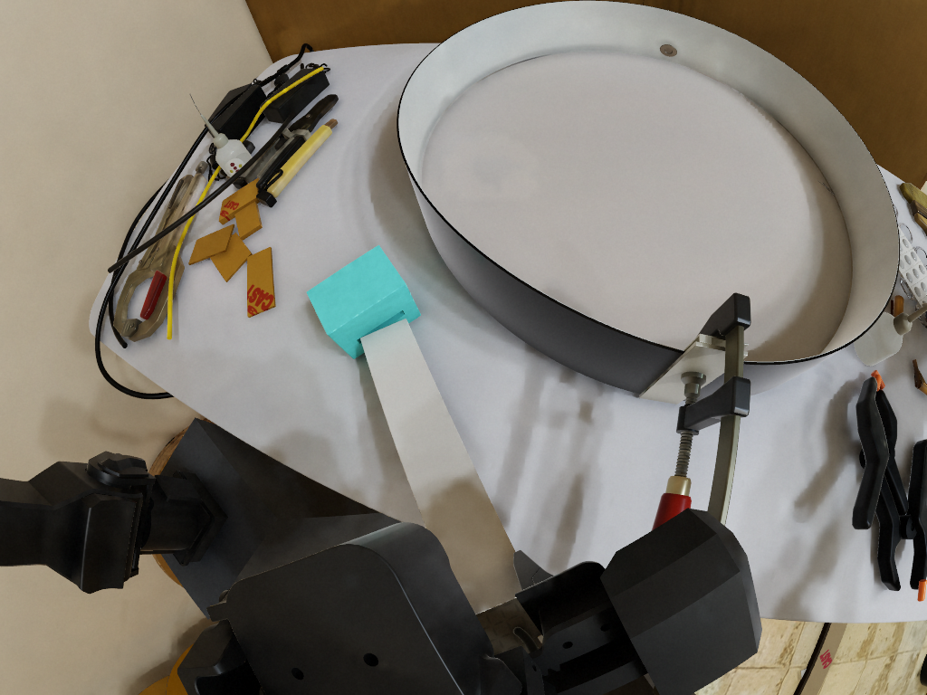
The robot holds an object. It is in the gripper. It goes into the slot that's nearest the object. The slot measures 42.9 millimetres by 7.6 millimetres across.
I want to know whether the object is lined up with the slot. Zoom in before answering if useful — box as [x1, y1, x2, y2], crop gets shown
[310, 260, 550, 500]
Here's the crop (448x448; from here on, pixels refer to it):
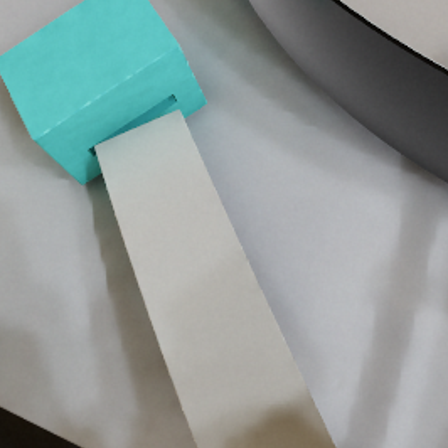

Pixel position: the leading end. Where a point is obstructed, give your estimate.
(137, 128)

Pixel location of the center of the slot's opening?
(132, 125)

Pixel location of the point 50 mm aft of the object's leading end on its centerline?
(171, 218)

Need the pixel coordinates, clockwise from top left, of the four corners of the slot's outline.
(87, 150), (173, 93), (177, 101), (93, 156)

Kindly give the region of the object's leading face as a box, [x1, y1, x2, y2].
[93, 108, 181, 148]

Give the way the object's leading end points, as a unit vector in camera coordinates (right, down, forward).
[-0.38, -0.68, 0.62]

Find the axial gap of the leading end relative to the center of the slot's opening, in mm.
5.8 mm

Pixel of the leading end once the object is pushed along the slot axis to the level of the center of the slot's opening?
(131, 118)

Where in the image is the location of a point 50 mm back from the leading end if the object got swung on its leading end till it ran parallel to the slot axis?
(197, 225)

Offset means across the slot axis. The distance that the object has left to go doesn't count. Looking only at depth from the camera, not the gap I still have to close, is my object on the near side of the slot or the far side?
It's on the near side.

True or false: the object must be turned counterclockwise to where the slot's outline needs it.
True

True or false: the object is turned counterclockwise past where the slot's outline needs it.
False

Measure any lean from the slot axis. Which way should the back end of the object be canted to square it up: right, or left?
It should be canted right.

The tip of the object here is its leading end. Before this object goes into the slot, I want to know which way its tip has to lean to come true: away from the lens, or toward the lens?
Toward the lens

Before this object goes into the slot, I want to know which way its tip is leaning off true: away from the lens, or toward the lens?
Away from the lens

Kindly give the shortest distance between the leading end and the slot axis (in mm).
5.8 mm
